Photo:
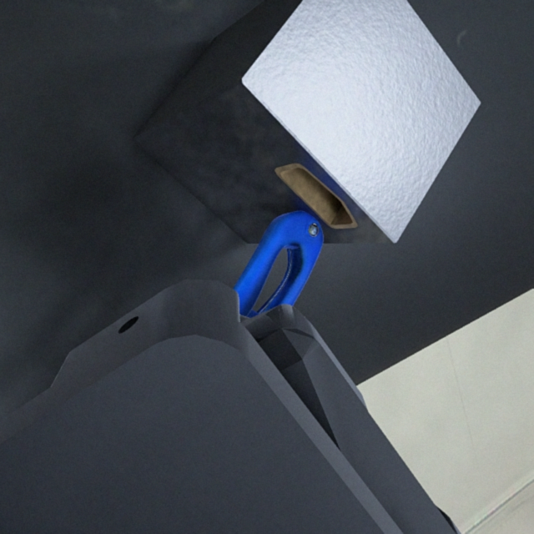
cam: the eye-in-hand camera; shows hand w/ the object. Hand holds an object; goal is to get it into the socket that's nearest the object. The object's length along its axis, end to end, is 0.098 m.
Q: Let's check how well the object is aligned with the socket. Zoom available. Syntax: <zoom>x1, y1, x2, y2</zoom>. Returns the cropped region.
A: <zoom>160, 110, 420, 370</zoom>
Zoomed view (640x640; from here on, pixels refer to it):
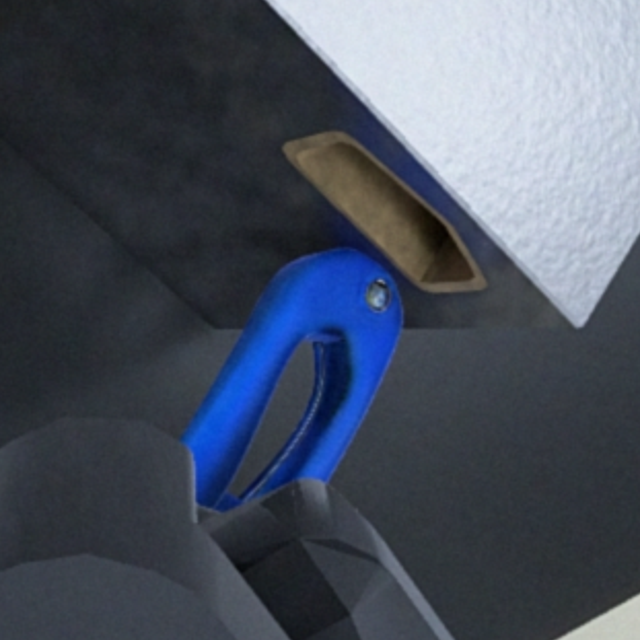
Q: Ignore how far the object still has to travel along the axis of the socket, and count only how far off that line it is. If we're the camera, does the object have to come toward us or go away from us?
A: toward us
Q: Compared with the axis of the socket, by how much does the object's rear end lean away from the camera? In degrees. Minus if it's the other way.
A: -6
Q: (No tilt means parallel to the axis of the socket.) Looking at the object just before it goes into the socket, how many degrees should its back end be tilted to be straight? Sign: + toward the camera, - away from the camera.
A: -6°
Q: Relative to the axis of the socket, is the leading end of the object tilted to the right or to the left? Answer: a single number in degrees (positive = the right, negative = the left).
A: -4
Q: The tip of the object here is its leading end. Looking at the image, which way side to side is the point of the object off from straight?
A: Left
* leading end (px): (364,266)
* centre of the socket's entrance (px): (391,216)
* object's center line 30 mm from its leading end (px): (254,460)
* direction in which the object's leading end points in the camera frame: [0.46, -0.80, 0.38]
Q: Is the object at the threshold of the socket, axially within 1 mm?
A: yes
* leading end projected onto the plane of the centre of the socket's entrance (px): (367,261)
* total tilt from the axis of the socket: 7°
